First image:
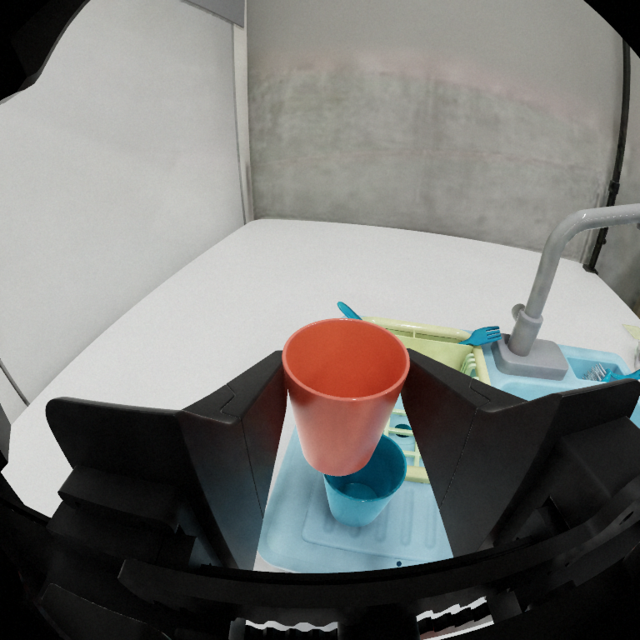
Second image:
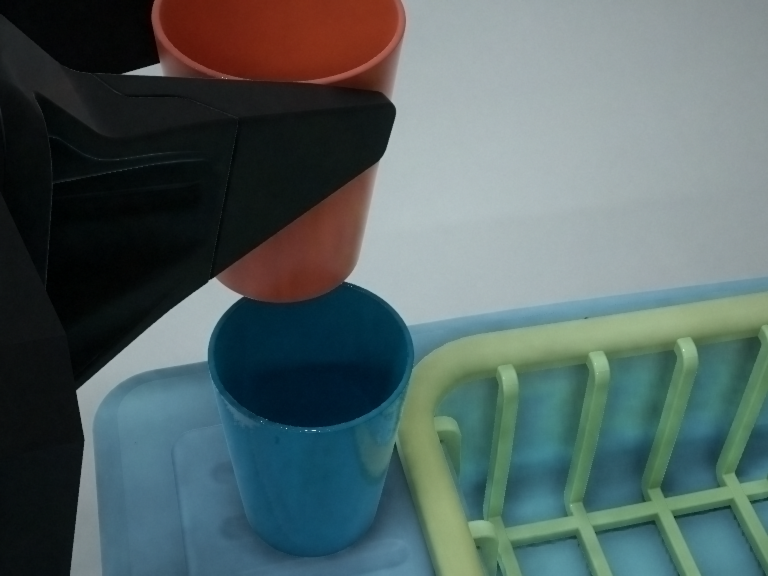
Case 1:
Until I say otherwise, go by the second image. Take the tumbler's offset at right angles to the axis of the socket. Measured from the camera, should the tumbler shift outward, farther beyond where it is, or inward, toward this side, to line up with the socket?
Inward

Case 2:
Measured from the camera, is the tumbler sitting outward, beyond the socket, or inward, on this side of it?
Outward

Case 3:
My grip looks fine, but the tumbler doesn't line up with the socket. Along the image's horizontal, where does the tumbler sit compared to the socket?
To the left of it.

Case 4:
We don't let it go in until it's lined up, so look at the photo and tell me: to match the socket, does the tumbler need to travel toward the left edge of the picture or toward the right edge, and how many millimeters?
Toward the right edge, 5.4 mm
